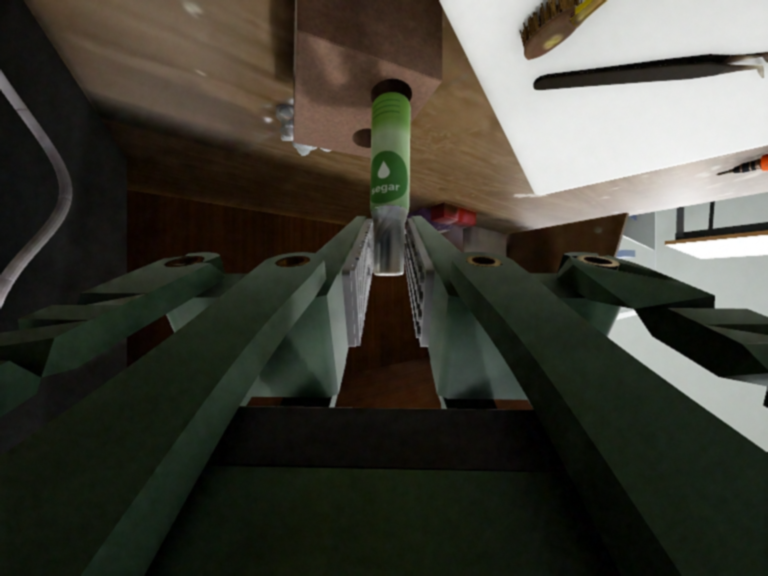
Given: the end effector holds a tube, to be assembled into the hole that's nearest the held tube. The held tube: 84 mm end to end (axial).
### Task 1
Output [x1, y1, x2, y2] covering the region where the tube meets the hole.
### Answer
[250, 40, 500, 290]
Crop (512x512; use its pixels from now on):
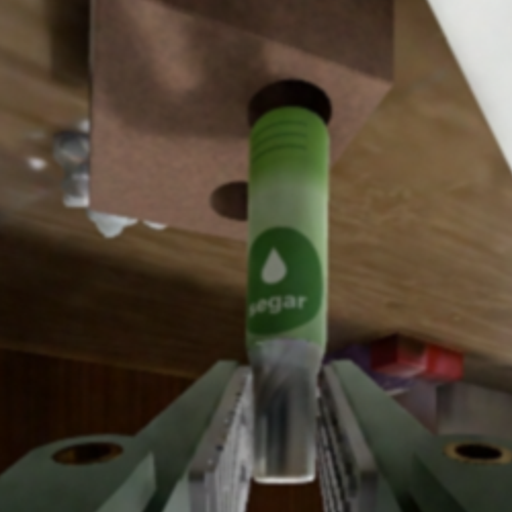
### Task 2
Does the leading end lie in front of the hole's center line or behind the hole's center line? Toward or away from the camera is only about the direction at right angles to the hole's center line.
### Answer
in front
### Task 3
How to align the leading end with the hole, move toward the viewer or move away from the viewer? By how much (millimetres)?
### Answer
3 mm away
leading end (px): (288, 134)
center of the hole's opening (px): (288, 114)
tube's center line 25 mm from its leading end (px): (289, 237)
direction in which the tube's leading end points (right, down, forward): [0.00, -1.00, 0.02]
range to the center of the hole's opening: 15.9 cm
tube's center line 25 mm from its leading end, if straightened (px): (288, 237)
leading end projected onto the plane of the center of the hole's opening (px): (288, 105)
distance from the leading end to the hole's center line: 3 mm
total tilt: 1 degree
